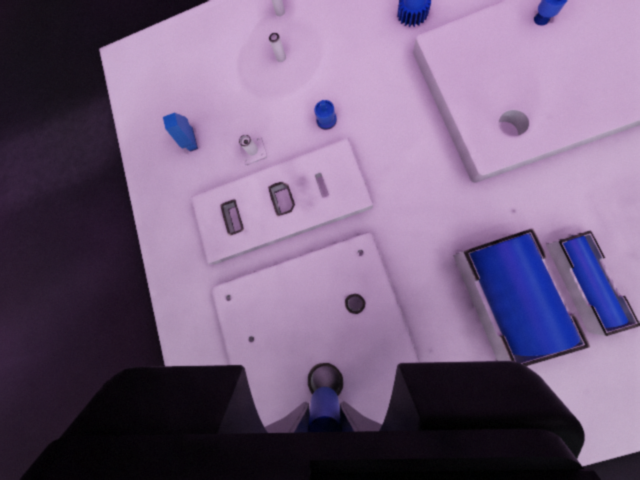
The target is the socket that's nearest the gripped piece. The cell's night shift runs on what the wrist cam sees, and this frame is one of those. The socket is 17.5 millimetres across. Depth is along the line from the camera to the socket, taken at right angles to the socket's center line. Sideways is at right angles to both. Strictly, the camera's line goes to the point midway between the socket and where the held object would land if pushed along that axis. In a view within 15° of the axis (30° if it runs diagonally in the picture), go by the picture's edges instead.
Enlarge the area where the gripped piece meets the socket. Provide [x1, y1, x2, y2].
[250, 330, 370, 450]
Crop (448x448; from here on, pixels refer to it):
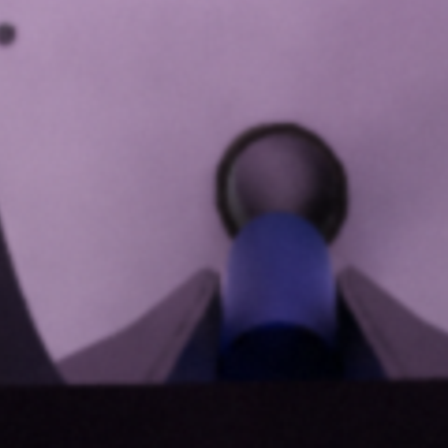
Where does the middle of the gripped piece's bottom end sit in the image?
[279, 265]
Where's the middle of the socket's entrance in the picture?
[281, 193]
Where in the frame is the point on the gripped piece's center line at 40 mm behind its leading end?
[280, 369]
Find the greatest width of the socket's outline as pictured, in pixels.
120 px
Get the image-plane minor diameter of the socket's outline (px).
109 px
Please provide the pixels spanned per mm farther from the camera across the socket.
6.5
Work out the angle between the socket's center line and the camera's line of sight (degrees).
17.6°
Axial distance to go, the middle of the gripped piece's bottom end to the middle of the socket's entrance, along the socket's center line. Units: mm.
4.8 mm
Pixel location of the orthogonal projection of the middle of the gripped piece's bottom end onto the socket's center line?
[278, 203]
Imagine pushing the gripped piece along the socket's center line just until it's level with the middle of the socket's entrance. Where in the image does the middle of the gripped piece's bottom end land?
[282, 254]
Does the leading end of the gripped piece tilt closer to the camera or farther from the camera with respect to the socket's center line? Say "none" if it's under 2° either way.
farther
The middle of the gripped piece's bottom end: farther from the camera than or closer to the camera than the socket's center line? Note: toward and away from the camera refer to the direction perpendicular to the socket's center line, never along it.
farther
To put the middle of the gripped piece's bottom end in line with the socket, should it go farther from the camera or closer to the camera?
closer
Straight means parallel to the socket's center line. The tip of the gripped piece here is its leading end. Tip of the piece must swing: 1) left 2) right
2
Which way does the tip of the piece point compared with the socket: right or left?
Left
